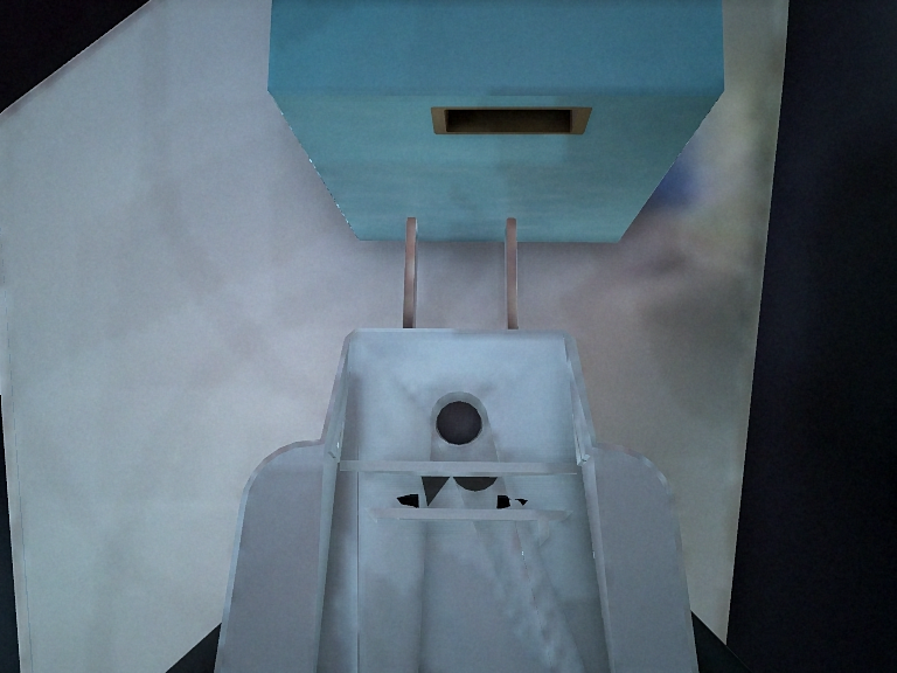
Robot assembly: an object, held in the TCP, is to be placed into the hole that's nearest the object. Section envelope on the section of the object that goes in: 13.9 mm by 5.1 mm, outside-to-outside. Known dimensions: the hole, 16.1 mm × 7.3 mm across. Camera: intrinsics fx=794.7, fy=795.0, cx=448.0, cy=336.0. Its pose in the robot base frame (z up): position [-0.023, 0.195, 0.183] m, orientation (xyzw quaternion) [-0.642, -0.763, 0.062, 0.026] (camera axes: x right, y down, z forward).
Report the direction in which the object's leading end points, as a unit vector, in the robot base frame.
[-0.96, -0.16, -0.21]
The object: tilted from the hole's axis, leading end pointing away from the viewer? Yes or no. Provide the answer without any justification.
Yes
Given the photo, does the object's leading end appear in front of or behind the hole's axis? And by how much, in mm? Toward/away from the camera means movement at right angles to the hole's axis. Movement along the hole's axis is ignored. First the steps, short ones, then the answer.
Leading end at [461, 225], hole at [509, 121]
Gap along the axis ≈ 11.9 mm
Pushed straight in, it lands at [462, 137]
Its miss has a component of 16.0 px away from the viewer
Scale that way ≈ 3.02 px/mm
Offset = 16.0 / 3.02 = 5.3 mm
=> 5.3 mm behind
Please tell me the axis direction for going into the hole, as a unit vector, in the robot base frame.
[-0.99, -0.16, 0.00]
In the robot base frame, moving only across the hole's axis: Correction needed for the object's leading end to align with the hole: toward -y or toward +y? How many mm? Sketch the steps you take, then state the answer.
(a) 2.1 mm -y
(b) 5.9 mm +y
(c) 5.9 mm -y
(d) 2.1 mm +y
Move to the right ≈ 6.0 mm, along [-0.16, 0.99, 0.00]
Move away from the viewer ≈ -5.3 mm, along [0.00, 0.00, -1.00]
y: 6.0 × 0.99 + -5.3 × 0.0 = 5.9 mm
=> b
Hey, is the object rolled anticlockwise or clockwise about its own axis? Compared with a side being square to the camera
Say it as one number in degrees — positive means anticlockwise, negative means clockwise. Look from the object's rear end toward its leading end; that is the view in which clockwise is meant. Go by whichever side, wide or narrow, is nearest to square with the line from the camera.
0
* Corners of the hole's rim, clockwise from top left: [443, 109], [578, 109], [571, 132], [446, 132]
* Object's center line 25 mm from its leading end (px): [459, 414]
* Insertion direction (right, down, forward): [0.02, -0.99, 0.13]
